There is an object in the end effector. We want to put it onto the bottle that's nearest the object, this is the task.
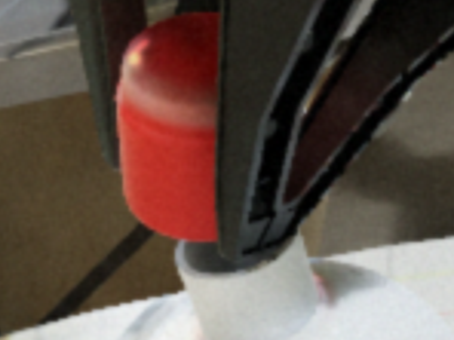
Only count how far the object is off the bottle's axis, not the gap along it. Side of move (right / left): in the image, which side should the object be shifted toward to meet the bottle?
Right
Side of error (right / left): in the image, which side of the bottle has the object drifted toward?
Left
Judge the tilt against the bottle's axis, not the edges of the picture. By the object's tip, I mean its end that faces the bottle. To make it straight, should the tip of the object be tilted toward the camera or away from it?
The tip should be tilted 15° toward the camera.
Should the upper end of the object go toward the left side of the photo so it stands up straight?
Yes
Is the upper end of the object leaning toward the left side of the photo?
No
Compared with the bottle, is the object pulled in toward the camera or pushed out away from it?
Pushed out
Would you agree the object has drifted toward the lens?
No
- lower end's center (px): (203, 189)
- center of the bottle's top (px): (234, 240)
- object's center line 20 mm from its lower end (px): (202, 100)
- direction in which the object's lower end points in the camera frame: [0.08, 0.67, 0.74]
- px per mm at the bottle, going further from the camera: 3.1
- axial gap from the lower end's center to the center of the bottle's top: 8.8 mm
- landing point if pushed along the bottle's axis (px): (217, 229)
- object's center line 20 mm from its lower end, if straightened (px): (169, 91)
